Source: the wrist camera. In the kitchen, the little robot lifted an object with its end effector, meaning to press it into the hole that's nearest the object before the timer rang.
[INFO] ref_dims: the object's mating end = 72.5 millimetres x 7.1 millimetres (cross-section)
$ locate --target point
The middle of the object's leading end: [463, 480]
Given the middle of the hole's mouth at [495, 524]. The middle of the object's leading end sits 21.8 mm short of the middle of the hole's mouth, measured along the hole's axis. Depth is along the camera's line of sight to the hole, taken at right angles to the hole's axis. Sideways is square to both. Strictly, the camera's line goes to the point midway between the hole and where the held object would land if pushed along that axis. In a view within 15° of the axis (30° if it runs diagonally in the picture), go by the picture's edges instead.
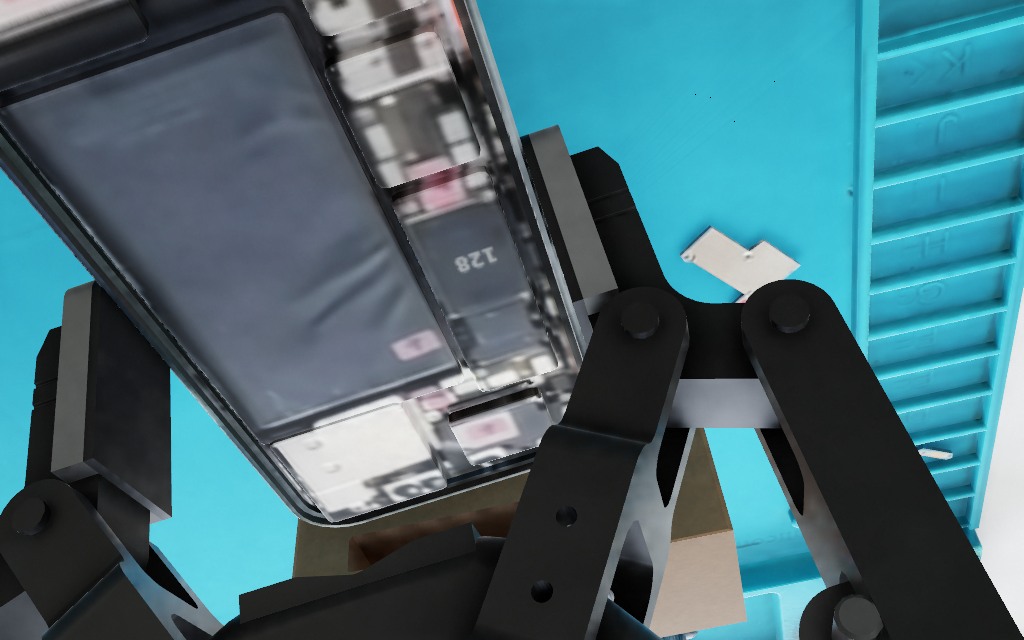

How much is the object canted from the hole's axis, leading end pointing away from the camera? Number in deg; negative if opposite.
3

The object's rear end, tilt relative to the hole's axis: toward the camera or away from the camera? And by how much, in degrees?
toward, 3°

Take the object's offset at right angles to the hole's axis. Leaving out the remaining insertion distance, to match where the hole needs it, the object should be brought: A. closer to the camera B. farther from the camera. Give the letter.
B

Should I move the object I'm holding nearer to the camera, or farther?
I should move it farther.

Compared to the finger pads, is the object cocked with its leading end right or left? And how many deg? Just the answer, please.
0°

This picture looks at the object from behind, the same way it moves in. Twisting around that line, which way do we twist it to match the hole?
Clockwise.

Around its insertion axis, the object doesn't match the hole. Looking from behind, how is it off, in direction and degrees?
Counter-clockwise by 5°

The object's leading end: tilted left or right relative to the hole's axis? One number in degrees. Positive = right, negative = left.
3

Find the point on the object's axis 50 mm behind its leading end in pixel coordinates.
[386, 344]

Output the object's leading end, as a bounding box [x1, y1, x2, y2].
[340, 428, 591, 531]

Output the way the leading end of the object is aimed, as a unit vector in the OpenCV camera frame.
[0.26, 0.64, 0.72]
